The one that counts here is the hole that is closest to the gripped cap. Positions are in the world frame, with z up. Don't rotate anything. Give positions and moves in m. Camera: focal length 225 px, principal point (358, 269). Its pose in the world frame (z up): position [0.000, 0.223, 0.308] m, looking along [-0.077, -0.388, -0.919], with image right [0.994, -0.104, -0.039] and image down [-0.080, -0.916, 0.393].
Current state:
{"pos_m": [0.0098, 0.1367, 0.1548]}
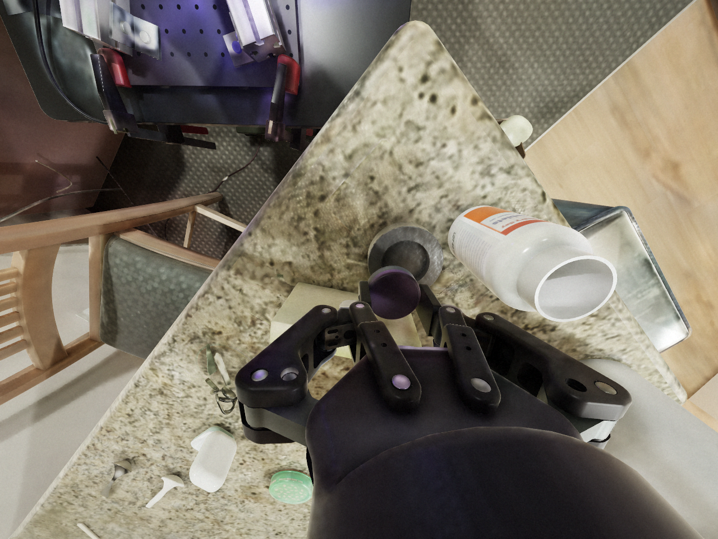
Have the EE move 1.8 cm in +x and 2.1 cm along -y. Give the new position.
[0.0278, 0.1157, 0.1548]
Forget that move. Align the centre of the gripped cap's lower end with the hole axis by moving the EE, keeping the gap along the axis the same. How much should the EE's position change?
[0.0150, 0.0099, 0.0000]
